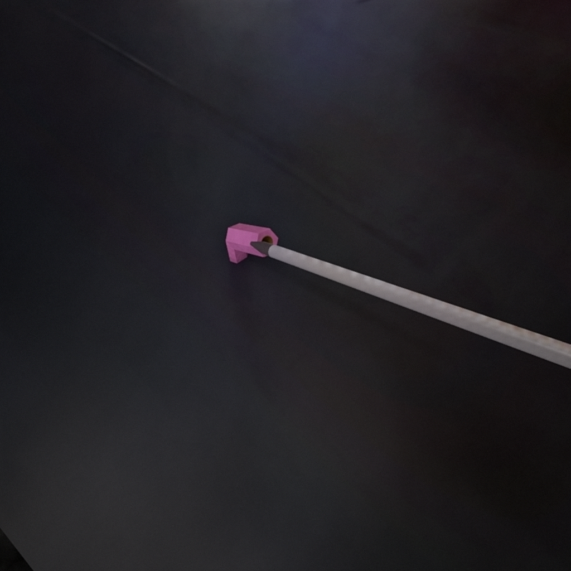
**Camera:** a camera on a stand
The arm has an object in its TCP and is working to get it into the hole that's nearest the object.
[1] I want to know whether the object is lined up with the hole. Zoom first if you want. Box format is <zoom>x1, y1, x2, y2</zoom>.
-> <zoom>180, 200, 300, 320</zoom>
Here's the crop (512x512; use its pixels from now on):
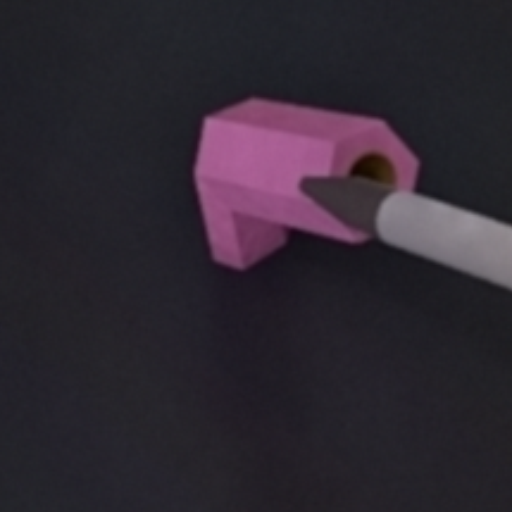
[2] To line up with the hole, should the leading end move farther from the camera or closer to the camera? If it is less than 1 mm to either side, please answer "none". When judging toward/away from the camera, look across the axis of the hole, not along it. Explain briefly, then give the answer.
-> Leading end at [302, 183], hole at [371, 182]
Gap along the axis ≈ 2.2 mm
Pushed straight in, it lands at [288, 180]
Its miss has a component of 81.5 px closer to the camera
Scale that way ≈ 8.94 px/mm
Offset = 81.5 / 8.94 = 9.1 mm
So: farther
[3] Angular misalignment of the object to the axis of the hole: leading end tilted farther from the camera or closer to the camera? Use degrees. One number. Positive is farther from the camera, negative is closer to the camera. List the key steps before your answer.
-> Leading end at [302, 183]
20 mm back along its center line: [448, 235]
If it were straight, that would be at [437, 214]
The difference has a component of 16.5 px farther from the camera
At about 9.6 px/mm, that's 16.5 / 9.6 = 1.7 mm
Its back end leans asin(1.7 / 20) = 5° that way, so its leading end points closer to the camera
So: -5
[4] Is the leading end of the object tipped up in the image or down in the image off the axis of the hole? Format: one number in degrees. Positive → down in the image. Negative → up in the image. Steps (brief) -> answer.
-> Leading end at [302, 183]
20 mm back along its center line: [448, 235]
If it were straight, that would be at [437, 214]
The difference has a component of 18.0 px down in the image
At about 12.31 px/mm, that's 18.0 / 12.31 = 1.5 mm
Its back end leans asin(1.5 / 20) = 4° that way, so its leading end points up in the image
So: -4
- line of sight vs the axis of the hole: 36°
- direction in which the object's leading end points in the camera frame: [-0.66, -0.28, 0.70]
